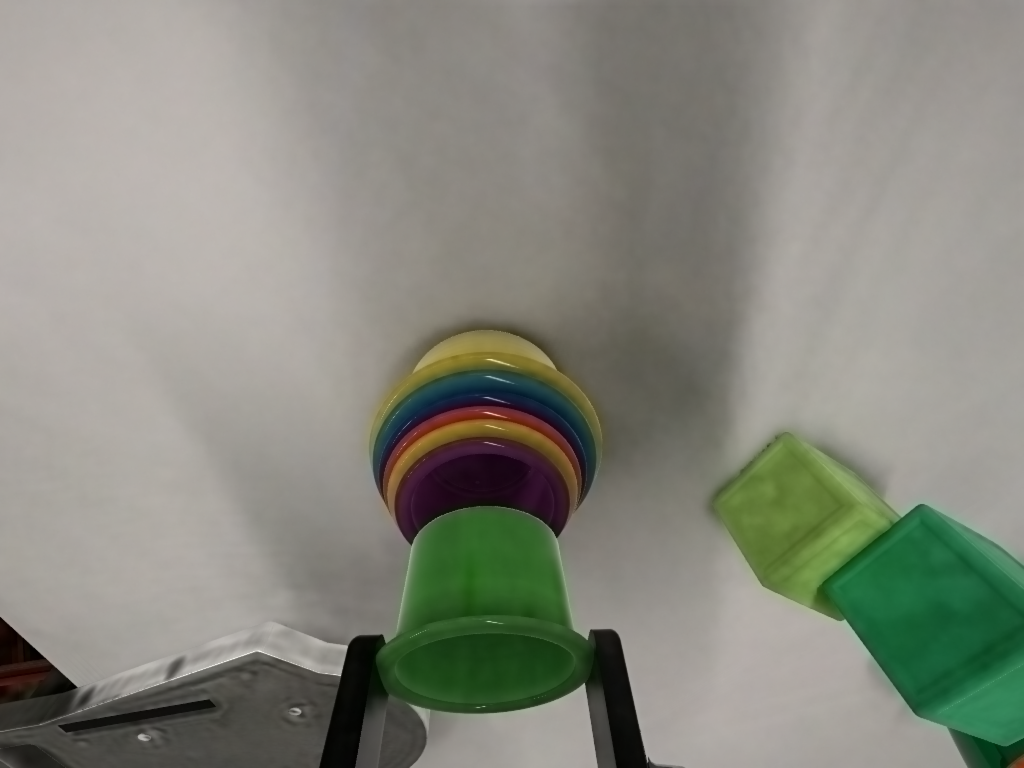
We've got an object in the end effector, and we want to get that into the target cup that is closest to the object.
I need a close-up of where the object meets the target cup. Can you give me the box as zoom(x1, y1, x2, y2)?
zoom(320, 408, 680, 768)
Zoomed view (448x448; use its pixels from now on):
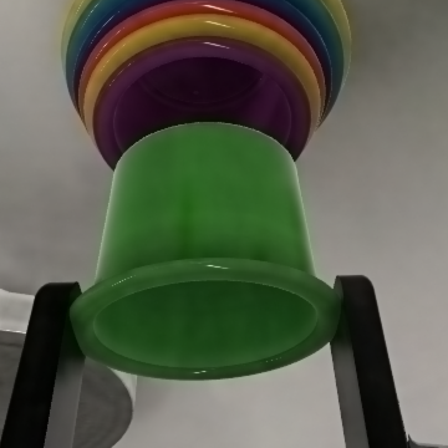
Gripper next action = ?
Swing the object's tail end 10° nearer to the camera, pivoting on its leading end. Then slide it straight in.
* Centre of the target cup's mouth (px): [203, 131]
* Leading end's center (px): [206, 171]
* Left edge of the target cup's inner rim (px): [110, 134]
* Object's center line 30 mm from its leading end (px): [206, 298]
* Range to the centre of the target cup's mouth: 16.5 cm
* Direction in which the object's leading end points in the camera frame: [-0.05, -0.62, 0.78]
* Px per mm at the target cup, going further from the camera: 2.8
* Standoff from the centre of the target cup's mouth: 13.9 mm
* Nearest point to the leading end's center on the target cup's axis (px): [203, 171]
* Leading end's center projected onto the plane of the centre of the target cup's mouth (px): [205, 130]
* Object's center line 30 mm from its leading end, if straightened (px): [207, 285]
